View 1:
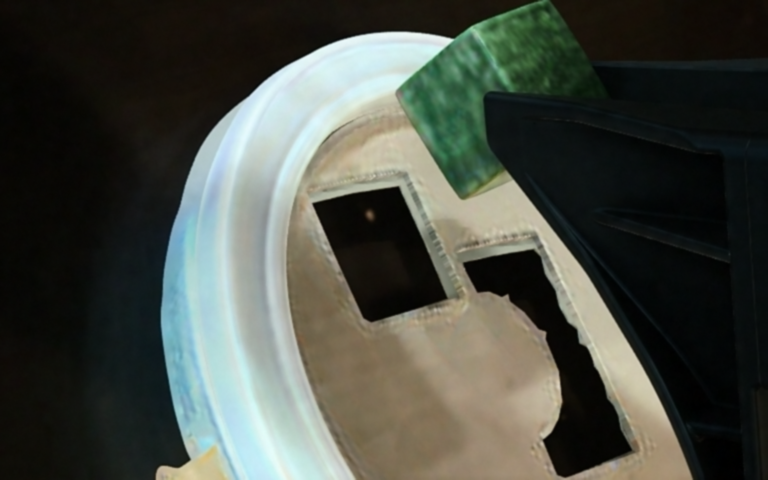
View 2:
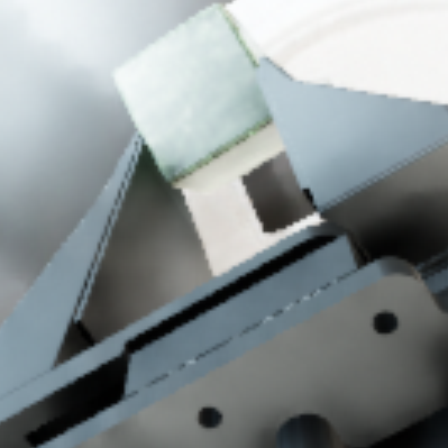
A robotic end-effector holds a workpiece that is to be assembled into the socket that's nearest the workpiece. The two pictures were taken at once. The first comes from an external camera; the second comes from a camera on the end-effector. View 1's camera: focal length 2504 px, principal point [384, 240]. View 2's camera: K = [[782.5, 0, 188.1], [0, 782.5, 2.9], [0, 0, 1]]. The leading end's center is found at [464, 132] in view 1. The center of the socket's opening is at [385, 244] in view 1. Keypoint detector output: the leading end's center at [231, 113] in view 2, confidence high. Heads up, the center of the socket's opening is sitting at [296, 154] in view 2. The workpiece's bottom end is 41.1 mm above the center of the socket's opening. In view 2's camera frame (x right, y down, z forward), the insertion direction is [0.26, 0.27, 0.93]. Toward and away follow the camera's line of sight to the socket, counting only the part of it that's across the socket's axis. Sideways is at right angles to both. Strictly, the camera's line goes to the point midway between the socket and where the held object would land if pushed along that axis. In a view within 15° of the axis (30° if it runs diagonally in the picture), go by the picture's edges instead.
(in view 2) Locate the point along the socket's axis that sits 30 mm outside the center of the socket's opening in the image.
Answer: [281, 143]

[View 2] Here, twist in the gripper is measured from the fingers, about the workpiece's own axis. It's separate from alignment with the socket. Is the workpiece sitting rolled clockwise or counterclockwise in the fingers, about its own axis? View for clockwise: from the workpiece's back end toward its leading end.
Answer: Counterclockwise

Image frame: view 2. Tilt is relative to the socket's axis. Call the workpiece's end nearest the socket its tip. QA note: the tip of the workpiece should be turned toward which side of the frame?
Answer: Left

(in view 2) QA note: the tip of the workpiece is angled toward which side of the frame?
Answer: Right

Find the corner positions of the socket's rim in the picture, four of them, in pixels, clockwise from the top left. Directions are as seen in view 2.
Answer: [216, 127], [327, 74], [383, 183], [265, 238]

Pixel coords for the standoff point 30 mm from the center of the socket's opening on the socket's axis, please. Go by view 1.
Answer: [470, 188]

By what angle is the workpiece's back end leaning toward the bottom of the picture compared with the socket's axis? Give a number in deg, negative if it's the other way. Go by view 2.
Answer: -1

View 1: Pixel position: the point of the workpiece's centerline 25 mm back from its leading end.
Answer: [534, 76]

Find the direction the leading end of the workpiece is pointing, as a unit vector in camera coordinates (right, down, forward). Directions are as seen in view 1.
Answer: [-0.59, 0.46, 0.67]

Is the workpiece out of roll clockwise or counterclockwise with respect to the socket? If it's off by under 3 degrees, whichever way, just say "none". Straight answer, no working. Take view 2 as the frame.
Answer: Counterclockwise

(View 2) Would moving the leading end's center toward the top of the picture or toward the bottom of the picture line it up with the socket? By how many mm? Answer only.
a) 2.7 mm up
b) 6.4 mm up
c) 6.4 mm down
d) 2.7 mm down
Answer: c

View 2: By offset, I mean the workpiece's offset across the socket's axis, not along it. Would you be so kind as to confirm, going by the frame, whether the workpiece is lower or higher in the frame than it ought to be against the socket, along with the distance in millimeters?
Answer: Higher, 6.4 mm

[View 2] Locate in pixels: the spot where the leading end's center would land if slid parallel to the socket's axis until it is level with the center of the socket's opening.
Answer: [260, 133]

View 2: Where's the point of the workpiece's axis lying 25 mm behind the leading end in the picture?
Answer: [199, 94]

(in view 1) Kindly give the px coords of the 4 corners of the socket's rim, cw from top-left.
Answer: [303, 190], [404, 168], [465, 296], [365, 324]

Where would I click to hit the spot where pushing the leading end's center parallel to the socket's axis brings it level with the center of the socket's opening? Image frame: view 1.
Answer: [348, 211]

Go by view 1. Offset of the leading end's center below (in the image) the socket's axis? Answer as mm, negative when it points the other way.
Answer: -11.3

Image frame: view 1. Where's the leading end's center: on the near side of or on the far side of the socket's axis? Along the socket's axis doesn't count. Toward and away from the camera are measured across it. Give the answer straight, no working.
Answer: Near side

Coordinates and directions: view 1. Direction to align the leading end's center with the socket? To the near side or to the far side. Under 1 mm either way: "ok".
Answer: Far side

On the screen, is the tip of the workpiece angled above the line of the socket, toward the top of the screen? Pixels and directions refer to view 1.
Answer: No

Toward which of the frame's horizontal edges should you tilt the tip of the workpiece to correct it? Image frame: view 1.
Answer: Toward the top edge
